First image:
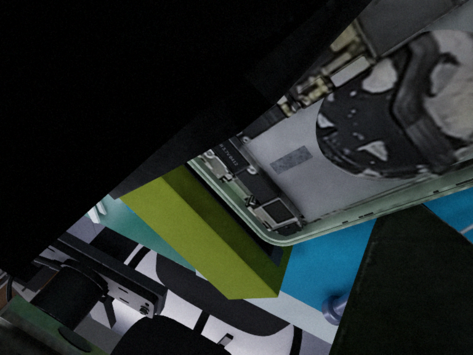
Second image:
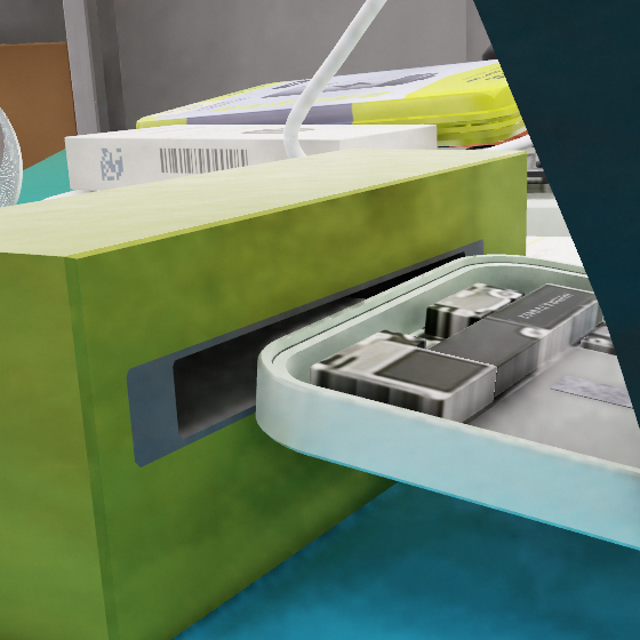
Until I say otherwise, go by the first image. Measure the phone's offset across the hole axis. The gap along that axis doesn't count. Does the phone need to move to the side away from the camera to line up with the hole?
Yes
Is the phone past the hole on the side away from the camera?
No
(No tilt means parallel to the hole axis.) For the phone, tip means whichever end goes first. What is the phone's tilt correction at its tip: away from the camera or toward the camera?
The tip needs 6.1° away from the camera.
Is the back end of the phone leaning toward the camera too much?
No
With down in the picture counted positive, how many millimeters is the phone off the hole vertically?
-1.7 mm
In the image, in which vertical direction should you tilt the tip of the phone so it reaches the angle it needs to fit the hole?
Up
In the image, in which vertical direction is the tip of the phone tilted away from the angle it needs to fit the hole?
Down
